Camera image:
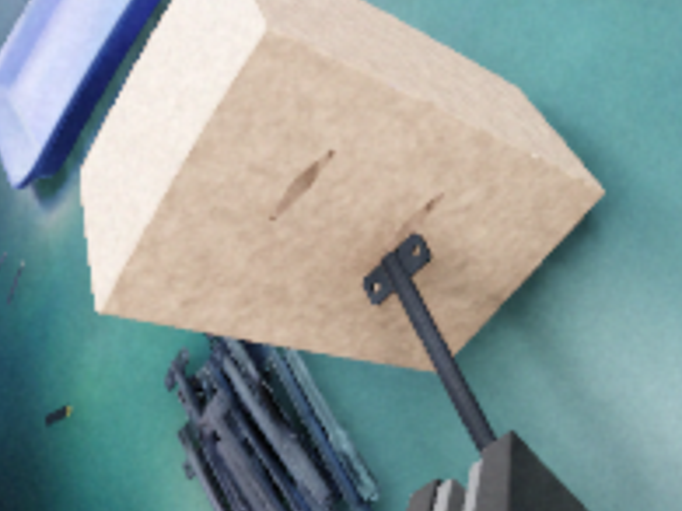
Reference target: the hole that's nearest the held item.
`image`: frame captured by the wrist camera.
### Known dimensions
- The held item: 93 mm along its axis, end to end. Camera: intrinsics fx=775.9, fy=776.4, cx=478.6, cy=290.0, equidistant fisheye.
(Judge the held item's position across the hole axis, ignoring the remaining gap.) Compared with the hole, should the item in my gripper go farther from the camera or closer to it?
It should go closer to the camera.

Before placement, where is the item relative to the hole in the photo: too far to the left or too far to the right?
It's too far to the left.

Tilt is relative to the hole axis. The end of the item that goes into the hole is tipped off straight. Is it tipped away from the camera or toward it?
toward

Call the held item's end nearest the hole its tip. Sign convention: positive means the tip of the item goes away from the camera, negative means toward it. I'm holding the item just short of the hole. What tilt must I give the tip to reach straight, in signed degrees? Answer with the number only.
10

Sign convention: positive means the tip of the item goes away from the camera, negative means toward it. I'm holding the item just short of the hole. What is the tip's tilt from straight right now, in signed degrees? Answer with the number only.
-10
